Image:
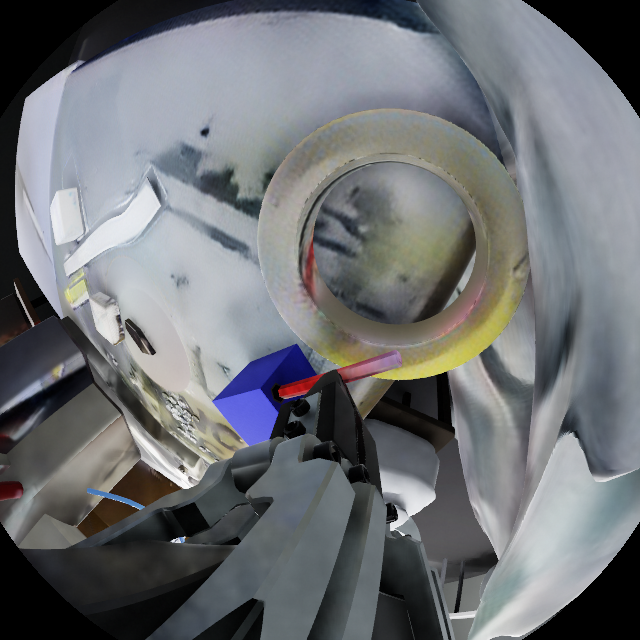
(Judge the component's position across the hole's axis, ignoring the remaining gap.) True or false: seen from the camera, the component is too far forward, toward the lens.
False

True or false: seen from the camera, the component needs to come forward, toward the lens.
True

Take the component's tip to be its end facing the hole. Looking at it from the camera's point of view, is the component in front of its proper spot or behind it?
behind
